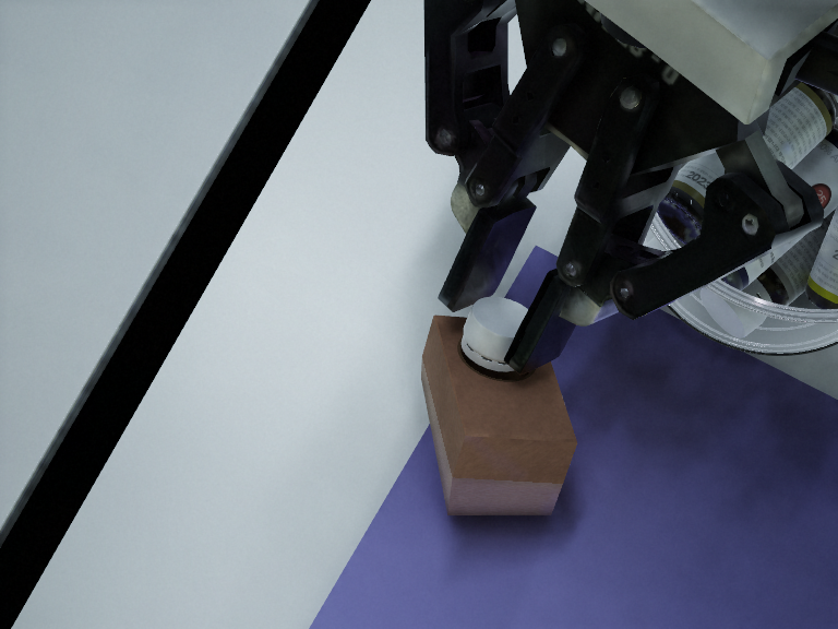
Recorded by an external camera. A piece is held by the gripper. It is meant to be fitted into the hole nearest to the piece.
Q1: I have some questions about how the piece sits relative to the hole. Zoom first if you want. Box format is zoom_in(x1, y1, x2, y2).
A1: zoom_in(430, 280, 570, 420)
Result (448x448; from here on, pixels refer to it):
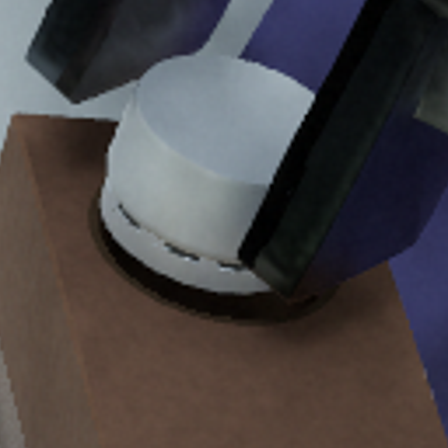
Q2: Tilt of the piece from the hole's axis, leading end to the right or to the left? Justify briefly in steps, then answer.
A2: Leading end at (202, 228)
10 mm back along its center line: (232, 146)
If it were straight, that would be at (227, 148)
The difference has a component of 3.6 px to the right
At about 10.46 px/mm, that's 3.6 / 10.46 = 0.3 mm
Its back end leans asin(0.3 / 10) = 2° that way, so its leading end points to the left
Answer: Left
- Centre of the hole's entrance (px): (216, 241)
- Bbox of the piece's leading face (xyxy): [99, 162, 304, 294]
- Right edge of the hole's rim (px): (332, 277)
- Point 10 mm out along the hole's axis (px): (241, 161)
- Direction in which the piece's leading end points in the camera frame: [-0.26, 0.79, 0.55]
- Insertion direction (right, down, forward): [-0.22, 0.78, 0.58]
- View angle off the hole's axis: 54 degrees
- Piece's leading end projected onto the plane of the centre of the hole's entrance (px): (199, 237)
